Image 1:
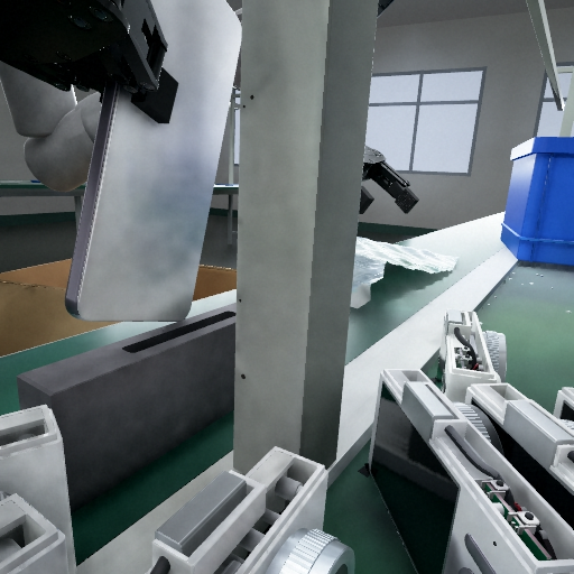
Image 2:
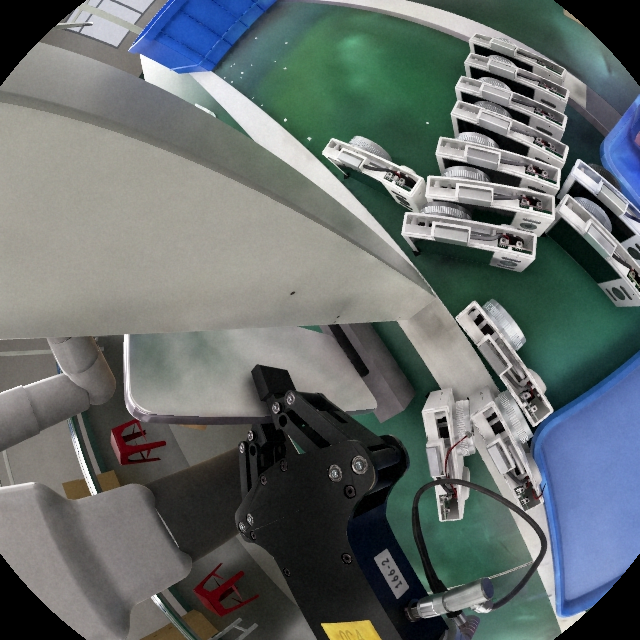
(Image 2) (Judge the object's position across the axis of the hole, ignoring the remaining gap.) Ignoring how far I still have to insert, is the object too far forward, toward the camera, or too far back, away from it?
It's too far forward.
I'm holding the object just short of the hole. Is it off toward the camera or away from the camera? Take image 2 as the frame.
It's off toward the camera.
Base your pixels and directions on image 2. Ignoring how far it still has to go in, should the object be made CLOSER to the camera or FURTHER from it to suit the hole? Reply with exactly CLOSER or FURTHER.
FURTHER
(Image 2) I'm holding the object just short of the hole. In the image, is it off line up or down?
down
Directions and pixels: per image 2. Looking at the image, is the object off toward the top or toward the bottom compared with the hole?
It's off toward the bottom of the image.
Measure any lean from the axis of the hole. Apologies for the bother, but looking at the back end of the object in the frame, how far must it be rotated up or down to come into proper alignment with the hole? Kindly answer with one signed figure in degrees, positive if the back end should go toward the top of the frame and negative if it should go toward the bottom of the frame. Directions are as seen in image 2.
-15°
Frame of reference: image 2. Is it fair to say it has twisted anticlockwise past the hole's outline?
Yes
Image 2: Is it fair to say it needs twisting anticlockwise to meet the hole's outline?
No
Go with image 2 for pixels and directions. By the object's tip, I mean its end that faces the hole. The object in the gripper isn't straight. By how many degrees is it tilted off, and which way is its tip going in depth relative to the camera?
8°, tip toward the camera
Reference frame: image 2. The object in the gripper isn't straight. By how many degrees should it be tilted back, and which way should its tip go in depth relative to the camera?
8°, tip away from the camera
